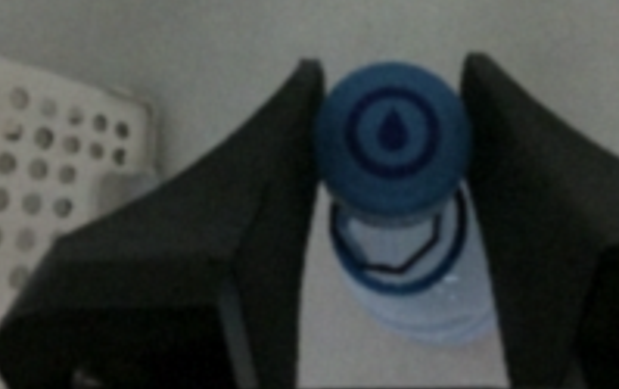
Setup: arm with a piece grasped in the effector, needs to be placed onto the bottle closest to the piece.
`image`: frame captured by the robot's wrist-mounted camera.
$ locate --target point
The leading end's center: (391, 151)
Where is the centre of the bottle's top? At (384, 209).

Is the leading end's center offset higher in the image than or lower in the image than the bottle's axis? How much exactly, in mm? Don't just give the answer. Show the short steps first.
Leading end at (391, 151), bottle at (384, 209)
Gap along the axis ≈ 4.5 mm
Pushed straight on, it lands at (396, 155)
Its miss has a component of 53.4 px toward the top of the picture
Scale that way ≈ 4.82 px/mm
Offset = 53.4 / 4.82 = 11.1 mm
So: Higher, 11.1 mm
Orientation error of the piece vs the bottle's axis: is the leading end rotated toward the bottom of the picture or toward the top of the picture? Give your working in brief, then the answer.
Leading end at (391, 151)
10 mm back along its center line: (392, 136)
If it were straight, that would be at (380, 140)
The difference has a component of 4.0 px toward the top of the picture
At about 5.11 px/mm, that's 4.0 / 5.11 = 0.8 mm
Its rear end leans asin(0.8 / 10) = 5° that way, so its leading end points toward the bottom of the picture
So: Down
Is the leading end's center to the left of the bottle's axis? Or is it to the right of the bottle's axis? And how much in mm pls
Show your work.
Leading end at (391, 151), bottle at (384, 209)
Gap along the axis ≈ 4.5 mm
Pushed straight on, it lands at (396, 155)
Its miss has a component of 11.4 px right
Scale that way ≈ 4.52 px/mm
Offset = 11.4 / 4.52 = 2.5 mm
So: Right, 2.5 mm
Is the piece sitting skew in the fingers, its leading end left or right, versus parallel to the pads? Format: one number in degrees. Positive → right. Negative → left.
+1
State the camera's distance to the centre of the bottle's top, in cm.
11.5 cm
